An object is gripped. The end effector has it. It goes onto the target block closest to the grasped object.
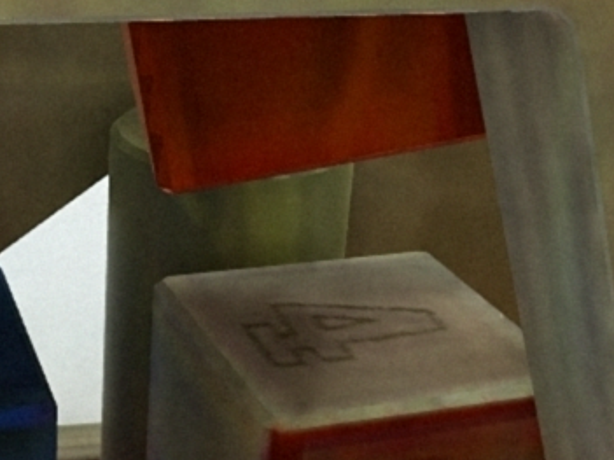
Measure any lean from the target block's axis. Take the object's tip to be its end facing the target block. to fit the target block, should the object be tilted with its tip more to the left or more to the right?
left

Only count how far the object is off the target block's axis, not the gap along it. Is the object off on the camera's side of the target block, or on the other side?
the other side

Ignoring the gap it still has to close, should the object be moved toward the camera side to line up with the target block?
Yes

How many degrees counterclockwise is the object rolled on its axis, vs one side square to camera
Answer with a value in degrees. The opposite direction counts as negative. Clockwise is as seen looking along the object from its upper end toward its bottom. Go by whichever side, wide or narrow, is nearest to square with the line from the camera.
8

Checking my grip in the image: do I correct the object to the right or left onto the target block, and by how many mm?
Right, 0.7 mm

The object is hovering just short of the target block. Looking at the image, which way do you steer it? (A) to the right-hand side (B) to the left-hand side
A

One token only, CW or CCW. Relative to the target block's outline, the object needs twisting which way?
CCW

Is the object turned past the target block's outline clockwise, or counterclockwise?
clockwise

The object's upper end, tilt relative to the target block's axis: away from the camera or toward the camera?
Toward

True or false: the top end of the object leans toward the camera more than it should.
True

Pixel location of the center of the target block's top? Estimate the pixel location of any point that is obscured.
[301, 331]

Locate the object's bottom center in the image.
[313, 105]

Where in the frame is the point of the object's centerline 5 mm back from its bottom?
[306, 48]

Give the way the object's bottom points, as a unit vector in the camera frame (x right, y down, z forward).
[0.14, 0.88, 0.45]

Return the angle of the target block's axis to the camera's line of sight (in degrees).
65°

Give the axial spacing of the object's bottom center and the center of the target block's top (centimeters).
1.97 cm

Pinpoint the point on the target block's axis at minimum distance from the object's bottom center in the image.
[321, 115]

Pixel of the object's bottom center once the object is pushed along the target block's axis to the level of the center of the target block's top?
[295, 317]
